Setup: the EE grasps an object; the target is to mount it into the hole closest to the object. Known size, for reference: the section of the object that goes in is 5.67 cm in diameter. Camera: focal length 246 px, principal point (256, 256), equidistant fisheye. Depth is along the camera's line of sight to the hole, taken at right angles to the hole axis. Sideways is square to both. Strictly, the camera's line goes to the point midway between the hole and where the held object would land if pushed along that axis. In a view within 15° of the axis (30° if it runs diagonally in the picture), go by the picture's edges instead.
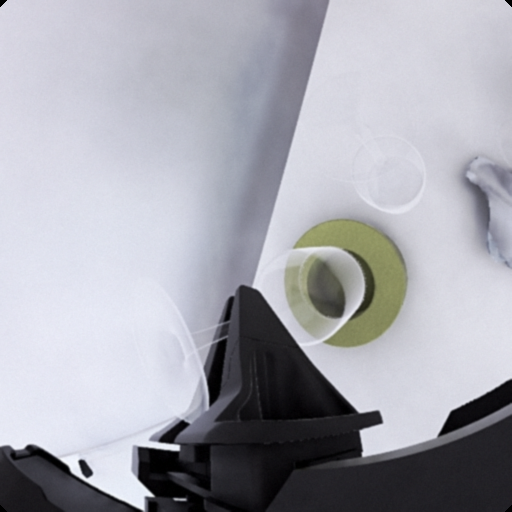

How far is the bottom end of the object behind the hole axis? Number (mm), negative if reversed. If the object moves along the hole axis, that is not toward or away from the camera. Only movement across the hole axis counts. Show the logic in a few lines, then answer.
Leading end at (331, 283), hole at (339, 285)
Gap along the axis ≈ 29.9 mm
Pushed straight in, it lands at (344, 278)
Its miss has a component of 7.9 px toward the viewer
Scale that way ≈ 1.1 px/mm
Offset = 7.9 / 1.1 = 7.2 mm
So: -7.2

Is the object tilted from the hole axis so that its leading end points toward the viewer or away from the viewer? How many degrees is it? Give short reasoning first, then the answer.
Leading end at (331, 283)
50 mm back along its center line: (292, 301)
If it were straight, that would be at (297, 296)
The difference has a component of 6.9 px away from the viewer
At about 1.52 px/mm, that's 6.9 / 1.52 = 4.5 mm
Its tail end leans asin(4.5 / 50) = 5° that way, so its leading end points toward the viewer
So: 5° toward

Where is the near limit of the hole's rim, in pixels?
(371, 271)

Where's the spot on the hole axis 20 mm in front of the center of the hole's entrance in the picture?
(330, 289)

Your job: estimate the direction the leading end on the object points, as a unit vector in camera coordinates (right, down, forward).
[0.68, -0.12, 0.72]
